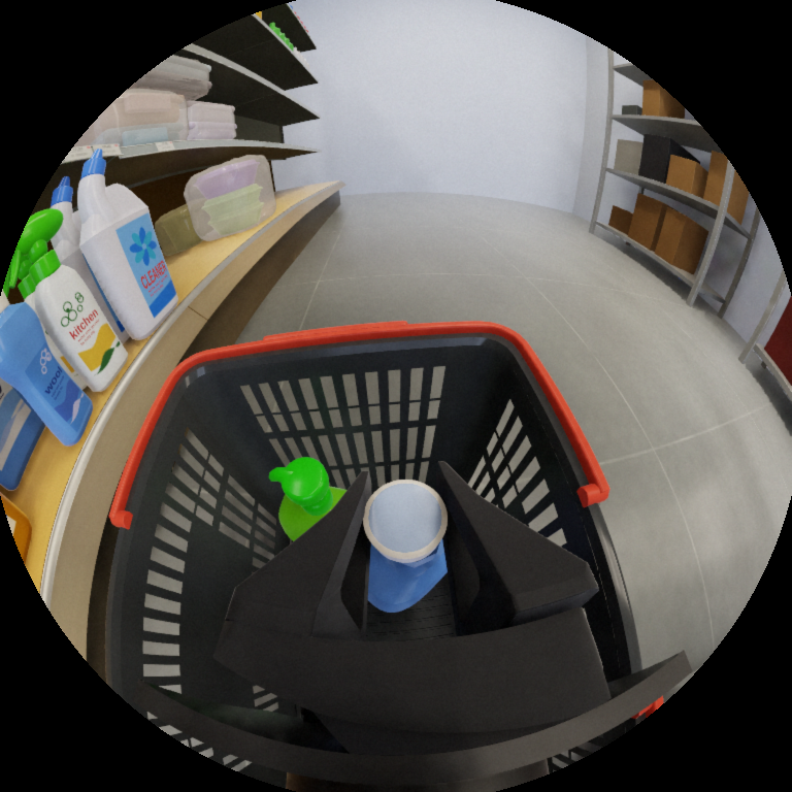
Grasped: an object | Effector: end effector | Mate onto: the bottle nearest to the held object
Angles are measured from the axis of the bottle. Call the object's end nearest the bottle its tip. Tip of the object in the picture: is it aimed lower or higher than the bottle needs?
higher
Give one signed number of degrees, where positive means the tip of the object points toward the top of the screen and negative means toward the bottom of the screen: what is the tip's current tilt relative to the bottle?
5
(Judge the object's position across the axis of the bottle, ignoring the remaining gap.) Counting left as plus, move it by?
-4 mm
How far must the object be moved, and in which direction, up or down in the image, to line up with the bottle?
2 mm down
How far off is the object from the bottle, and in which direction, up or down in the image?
2 mm up
